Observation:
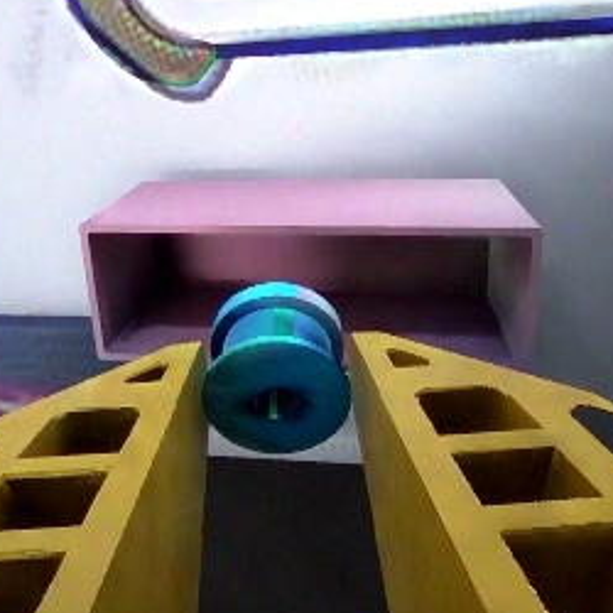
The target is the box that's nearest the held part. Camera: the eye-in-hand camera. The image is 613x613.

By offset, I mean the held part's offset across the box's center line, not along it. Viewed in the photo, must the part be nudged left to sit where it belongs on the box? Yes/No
No
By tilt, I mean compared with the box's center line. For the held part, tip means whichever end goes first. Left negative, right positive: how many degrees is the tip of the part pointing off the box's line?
-10°
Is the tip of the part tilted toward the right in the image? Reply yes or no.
no
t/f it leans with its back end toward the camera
false
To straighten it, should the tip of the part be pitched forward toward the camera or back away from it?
The tip should be pitched back away from the camera.
